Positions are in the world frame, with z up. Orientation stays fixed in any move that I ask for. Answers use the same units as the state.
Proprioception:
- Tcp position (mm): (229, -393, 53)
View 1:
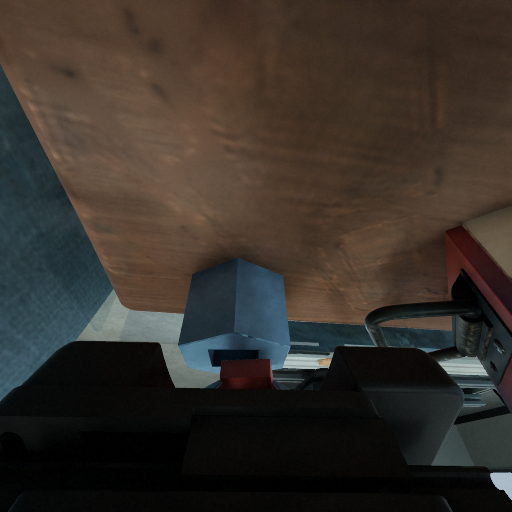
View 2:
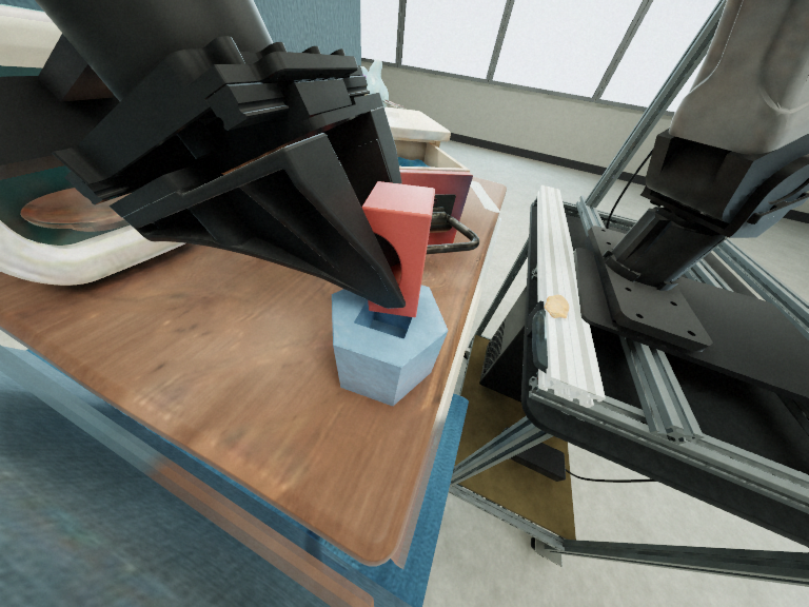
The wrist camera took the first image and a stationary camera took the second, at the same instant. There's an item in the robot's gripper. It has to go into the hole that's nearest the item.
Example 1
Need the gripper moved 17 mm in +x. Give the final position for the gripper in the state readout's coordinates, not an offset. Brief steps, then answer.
Now at (229, -393, 53)
Move by (17, 0, 0)
x: 229 + 17 = 246
y: -393 + 0 = -393
z: 53 + 0 = 53
Answer: (246, -393, 53)
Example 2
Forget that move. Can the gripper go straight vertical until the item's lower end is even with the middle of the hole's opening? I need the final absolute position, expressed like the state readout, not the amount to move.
(229, -393, 48)
